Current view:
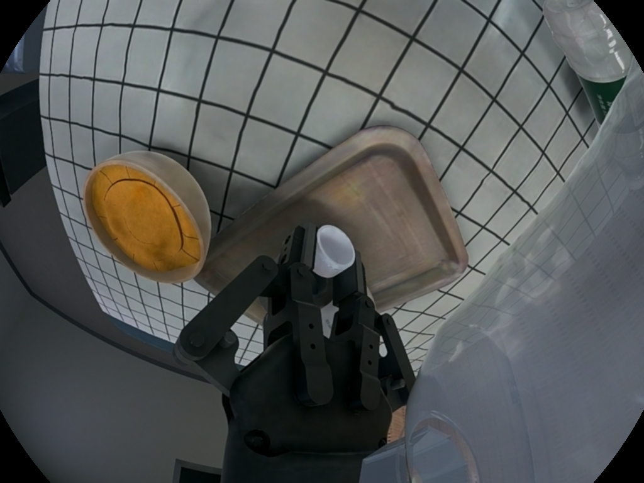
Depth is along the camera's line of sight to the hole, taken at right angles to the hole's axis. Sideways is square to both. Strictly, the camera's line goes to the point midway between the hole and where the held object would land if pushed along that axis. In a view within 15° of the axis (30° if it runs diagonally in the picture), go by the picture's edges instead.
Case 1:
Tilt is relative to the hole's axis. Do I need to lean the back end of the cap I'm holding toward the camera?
No.
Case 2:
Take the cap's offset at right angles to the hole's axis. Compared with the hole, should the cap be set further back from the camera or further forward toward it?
Further forward
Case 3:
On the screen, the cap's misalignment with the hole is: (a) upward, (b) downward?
(a) upward
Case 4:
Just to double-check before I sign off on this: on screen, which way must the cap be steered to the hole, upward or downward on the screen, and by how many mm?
Downward, 2.8 mm
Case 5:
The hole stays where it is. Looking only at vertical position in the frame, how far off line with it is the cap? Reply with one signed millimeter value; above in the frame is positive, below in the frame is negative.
+2.8 mm
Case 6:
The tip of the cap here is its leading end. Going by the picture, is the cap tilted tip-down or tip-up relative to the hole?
tip-up
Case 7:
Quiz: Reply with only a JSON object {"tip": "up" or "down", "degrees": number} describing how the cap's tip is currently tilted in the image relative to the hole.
{"tip": "up", "degrees": 4.1}
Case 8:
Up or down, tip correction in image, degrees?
Down 4.1°
